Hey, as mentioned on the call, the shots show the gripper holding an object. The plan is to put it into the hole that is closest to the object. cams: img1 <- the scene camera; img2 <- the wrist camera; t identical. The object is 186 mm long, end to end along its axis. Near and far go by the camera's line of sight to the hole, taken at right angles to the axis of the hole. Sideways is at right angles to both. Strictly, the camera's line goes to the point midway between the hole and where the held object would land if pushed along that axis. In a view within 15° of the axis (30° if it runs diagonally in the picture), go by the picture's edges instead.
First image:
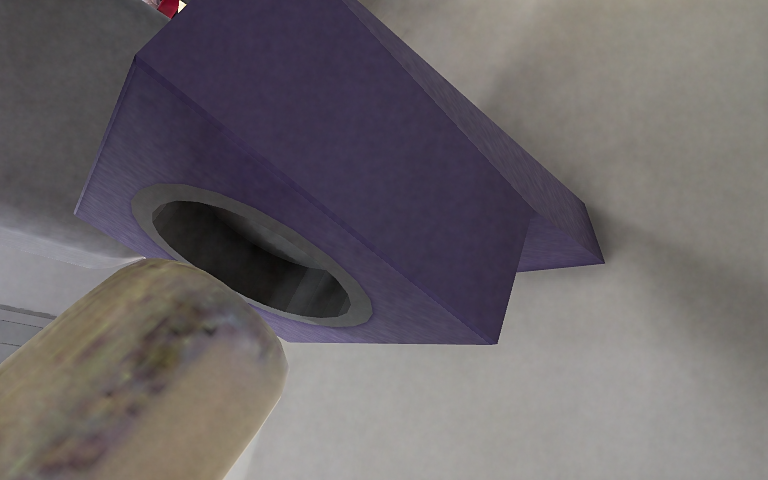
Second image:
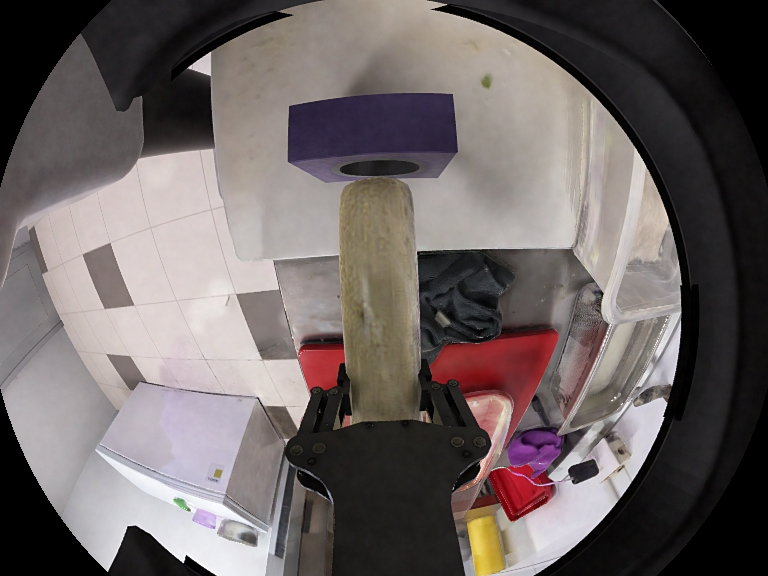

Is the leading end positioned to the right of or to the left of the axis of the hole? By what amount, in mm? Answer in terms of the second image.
left, 2.5 mm

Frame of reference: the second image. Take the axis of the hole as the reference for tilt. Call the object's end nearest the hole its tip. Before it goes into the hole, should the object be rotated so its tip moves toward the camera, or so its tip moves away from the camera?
It should be rotated so its tip moves toward the camera.

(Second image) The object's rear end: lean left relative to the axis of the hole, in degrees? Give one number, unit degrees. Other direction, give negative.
-0.4

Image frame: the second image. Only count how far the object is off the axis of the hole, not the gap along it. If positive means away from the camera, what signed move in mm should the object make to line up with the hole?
-0.6 mm

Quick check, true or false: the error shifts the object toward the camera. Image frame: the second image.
False
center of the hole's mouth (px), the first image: x=250, y=267
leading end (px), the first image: x=223, y=309
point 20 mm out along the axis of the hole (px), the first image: x=201, y=348
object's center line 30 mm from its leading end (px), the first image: x=109, y=433
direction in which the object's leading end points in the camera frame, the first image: [0.49, -0.66, 0.57]
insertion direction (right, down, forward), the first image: [0.36, -0.80, 0.47]
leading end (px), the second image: x=376, y=185
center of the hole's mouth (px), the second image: x=379, y=169
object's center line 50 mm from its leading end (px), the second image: x=379, y=264
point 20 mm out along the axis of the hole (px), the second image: x=380, y=199
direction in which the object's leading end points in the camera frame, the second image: [-0.04, -1.00, 0.00]
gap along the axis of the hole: 10.4 mm
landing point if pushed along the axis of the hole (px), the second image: x=375, y=169
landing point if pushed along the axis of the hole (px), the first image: x=247, y=270

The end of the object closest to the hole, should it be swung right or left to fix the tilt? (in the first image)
It should be swung left.
